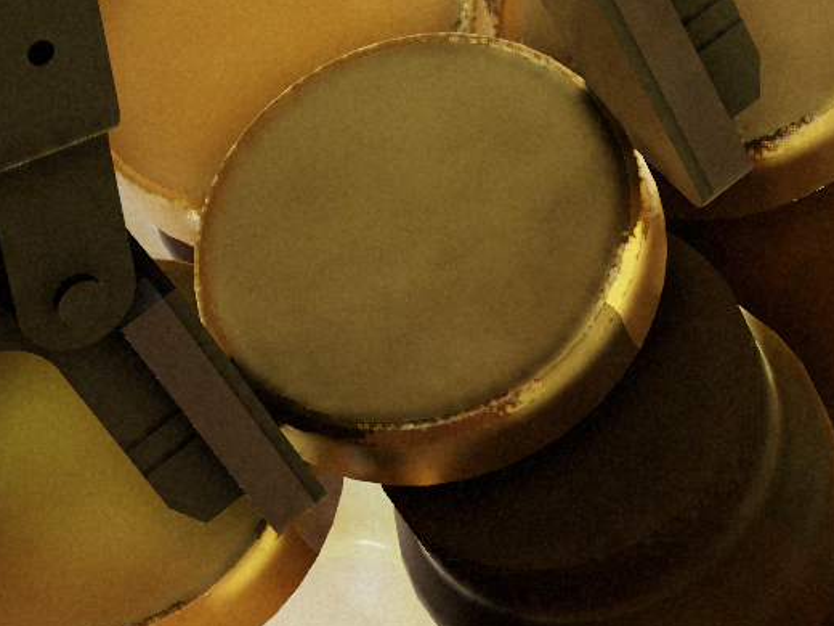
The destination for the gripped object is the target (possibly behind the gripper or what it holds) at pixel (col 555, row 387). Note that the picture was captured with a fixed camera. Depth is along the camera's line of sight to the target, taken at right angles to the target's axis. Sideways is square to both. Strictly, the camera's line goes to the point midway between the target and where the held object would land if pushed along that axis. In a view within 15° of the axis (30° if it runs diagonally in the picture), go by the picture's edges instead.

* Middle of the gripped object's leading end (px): (437, 273)
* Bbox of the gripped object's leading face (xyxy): [213, 70, 666, 488]
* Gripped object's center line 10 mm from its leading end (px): (413, 230)
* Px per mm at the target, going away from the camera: 7.9
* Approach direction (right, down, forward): [0.27, 0.45, 0.85]
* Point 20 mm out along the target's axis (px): (503, 296)
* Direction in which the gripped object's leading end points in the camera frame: [0.22, 0.42, 0.88]
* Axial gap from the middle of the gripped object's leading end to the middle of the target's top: 5.5 mm
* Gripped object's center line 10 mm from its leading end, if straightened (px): (409, 227)
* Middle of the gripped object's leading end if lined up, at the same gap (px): (541, 362)
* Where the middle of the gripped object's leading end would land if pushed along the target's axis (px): (452, 298)

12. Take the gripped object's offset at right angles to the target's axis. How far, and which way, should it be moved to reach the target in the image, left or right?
4.7 mm right

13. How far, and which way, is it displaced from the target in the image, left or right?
4.7 mm left

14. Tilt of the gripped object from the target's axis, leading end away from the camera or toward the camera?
Away

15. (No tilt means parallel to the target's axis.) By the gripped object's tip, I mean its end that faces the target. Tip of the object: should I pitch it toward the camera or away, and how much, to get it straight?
Toward, 3°

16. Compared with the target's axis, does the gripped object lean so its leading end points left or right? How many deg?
Left, 1 degree

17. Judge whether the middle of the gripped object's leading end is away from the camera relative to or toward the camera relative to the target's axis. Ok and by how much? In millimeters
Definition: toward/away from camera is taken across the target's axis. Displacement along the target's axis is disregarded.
Away, 16.8 mm
